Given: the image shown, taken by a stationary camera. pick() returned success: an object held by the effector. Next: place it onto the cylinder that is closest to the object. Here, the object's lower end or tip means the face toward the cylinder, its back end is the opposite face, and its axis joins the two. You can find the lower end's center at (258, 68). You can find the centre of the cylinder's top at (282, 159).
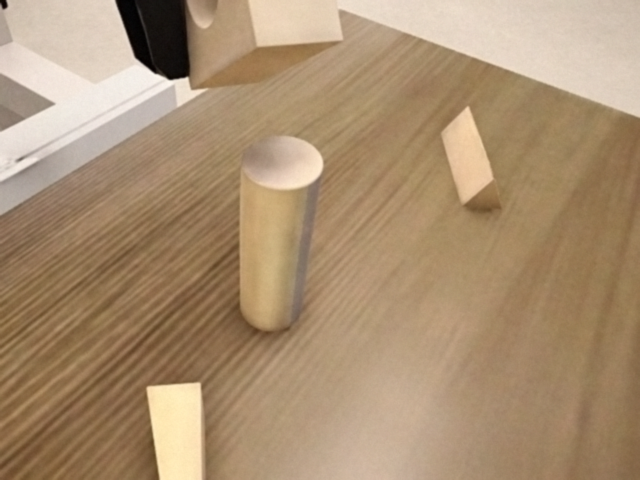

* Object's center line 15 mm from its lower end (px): (249, 22)
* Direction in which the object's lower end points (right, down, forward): [0.18, 0.97, 0.17]
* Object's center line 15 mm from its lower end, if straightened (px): (259, 25)
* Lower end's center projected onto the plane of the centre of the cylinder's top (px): (257, 132)
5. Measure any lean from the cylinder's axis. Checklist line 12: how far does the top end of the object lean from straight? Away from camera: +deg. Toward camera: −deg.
38°
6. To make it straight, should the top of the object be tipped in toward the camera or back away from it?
It should be tipped 38 degrees in toward the camera.
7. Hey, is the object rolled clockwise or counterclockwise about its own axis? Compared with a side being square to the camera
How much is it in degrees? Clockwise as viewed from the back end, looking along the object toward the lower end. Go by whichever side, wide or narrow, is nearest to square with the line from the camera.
26 degrees counterclockwise
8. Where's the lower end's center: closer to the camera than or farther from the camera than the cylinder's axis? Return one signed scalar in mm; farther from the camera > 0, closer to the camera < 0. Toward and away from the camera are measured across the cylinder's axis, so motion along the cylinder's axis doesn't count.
15.0
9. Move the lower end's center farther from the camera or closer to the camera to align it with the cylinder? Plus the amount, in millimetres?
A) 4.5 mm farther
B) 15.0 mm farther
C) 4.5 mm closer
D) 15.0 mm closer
D
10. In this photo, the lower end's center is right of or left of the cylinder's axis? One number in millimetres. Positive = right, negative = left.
-9.7
